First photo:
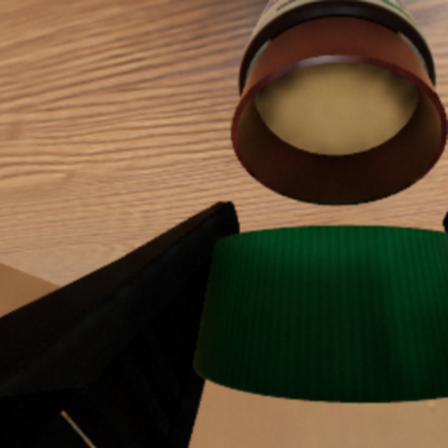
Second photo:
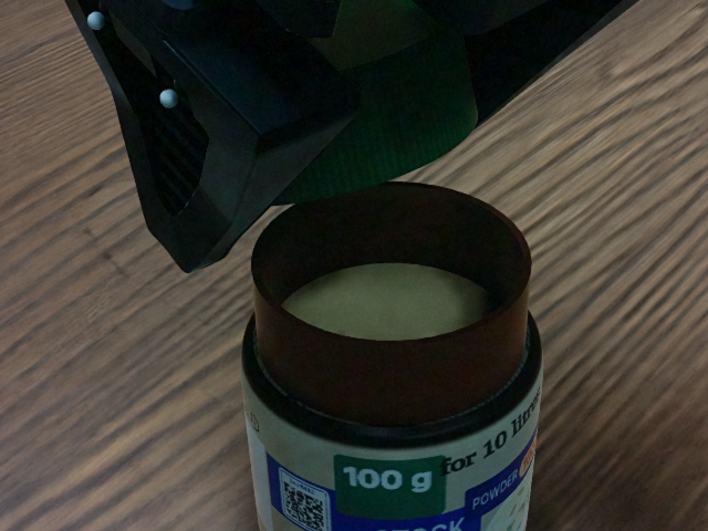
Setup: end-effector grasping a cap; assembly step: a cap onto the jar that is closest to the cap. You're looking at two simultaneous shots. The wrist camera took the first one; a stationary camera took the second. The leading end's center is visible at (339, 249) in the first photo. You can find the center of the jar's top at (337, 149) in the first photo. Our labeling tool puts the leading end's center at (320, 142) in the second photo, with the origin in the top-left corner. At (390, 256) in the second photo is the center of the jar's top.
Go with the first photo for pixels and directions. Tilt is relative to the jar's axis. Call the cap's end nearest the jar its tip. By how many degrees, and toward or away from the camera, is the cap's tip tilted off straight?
15 degrees, toward the camera.
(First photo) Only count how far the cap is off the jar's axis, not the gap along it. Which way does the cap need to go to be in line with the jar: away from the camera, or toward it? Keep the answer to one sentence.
It needs to go toward the camera.
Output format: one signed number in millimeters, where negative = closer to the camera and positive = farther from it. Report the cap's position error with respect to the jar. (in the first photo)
22.3
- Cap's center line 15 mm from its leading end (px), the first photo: (341, 315)
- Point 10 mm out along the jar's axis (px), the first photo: (338, 179)
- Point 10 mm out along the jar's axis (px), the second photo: (390, 217)
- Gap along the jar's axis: 18.1 mm
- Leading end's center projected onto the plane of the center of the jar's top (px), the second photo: (323, 212)
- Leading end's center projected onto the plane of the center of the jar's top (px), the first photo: (337, 194)
